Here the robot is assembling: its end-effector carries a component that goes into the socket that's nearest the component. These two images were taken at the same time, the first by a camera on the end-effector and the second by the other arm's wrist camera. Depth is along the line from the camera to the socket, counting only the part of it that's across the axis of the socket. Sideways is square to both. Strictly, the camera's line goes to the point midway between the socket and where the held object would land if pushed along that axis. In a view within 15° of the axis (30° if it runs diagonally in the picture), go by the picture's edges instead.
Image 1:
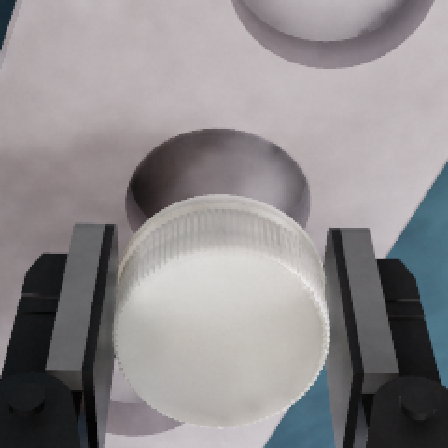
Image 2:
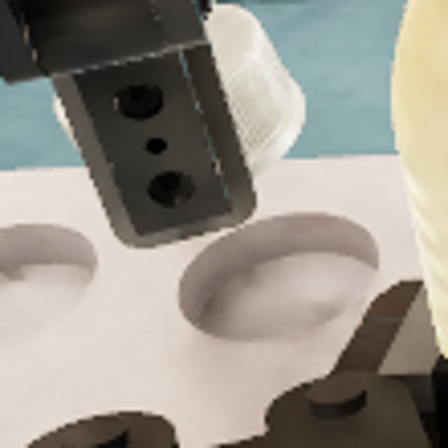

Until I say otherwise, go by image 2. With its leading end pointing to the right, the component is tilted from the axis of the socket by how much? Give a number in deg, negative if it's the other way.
11
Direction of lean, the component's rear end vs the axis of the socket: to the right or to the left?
Left
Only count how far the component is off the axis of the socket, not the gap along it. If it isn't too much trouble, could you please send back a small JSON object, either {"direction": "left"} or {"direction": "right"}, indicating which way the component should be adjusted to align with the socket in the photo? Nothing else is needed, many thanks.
{"direction": "right"}
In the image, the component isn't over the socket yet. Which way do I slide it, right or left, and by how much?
Right, 6 mm
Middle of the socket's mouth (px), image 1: (218, 206)
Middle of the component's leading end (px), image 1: (220, 288)
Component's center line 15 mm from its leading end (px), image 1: (221, 334)
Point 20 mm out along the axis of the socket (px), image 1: (218, 270)
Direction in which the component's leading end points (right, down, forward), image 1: [-0.05, -0.46, 0.89]
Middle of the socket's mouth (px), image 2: (279, 273)
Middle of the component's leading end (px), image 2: (205, 143)
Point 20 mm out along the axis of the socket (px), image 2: (254, 189)
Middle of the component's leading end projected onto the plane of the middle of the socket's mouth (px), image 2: (249, 280)
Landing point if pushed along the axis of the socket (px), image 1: (220, 183)
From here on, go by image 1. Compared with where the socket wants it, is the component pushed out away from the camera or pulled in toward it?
Pulled in
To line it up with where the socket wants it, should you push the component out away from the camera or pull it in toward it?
Push out
